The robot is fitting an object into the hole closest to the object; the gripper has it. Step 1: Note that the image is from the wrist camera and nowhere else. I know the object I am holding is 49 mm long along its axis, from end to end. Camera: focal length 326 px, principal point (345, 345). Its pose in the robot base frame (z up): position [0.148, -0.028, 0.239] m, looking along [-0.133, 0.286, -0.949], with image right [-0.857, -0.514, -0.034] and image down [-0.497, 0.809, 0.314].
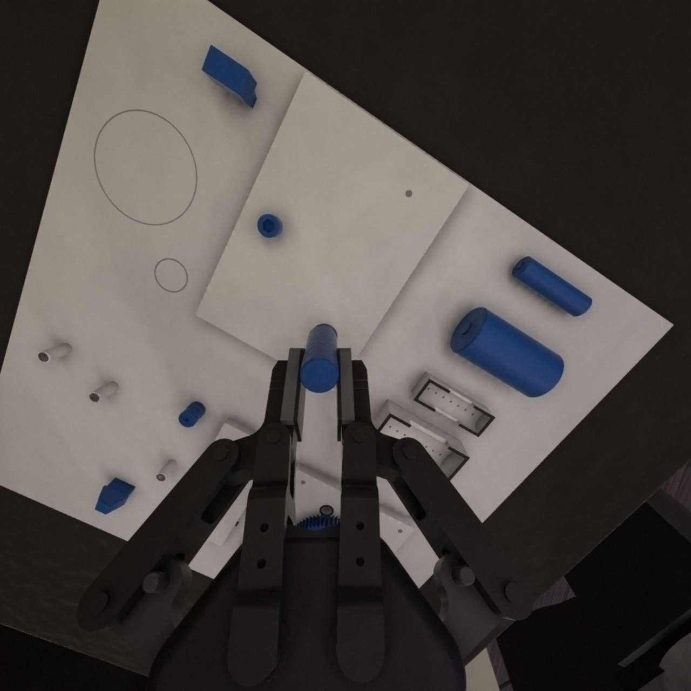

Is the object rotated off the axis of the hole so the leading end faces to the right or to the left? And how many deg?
left, 4°
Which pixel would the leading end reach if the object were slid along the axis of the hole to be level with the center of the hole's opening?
(327, 325)
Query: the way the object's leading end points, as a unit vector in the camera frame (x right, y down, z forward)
[-0.04, -0.33, 0.94]
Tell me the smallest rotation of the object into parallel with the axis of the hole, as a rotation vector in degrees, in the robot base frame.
[-1, 4, 0]
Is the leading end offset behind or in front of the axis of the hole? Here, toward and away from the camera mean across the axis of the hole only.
in front
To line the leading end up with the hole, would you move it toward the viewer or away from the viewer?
away
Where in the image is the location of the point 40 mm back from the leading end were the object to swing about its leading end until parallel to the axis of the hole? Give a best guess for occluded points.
(312, 366)
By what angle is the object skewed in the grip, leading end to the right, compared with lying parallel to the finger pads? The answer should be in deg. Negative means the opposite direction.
-1
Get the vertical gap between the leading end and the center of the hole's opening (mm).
30.2 mm
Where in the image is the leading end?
(322, 339)
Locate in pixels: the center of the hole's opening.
(324, 336)
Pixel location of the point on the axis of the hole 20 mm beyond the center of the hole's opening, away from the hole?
(321, 346)
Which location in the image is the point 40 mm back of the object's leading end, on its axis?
(319, 368)
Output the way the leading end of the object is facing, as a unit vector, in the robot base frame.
[0.07, 0.02, -1.00]
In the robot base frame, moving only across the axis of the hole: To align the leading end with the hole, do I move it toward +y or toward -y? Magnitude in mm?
+y, 7.5 mm
